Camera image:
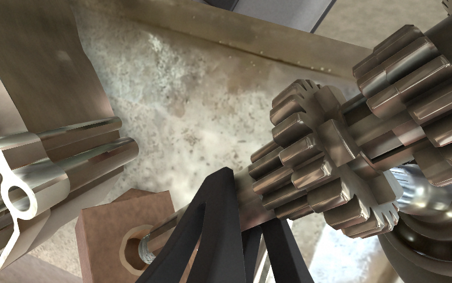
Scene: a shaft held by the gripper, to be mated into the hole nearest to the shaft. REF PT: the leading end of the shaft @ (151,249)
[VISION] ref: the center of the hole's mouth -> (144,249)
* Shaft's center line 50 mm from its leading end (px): (200,223)
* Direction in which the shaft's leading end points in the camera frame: [-0.63, 0.49, 0.61]
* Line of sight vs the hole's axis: 16°
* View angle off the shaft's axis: 28°
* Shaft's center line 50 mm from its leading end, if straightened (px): (183,232)
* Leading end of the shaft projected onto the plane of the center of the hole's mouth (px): (150,249)

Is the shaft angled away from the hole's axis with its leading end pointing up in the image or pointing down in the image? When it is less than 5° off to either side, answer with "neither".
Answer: neither

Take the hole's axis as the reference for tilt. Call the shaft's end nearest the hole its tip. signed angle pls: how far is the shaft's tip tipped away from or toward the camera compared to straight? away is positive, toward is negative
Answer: -11°

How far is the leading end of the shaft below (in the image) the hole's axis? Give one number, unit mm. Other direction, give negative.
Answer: 1.8

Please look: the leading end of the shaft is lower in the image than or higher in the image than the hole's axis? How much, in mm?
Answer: Lower, 1.8 mm

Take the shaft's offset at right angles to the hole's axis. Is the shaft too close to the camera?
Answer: No.

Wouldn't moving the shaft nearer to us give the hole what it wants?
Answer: Yes
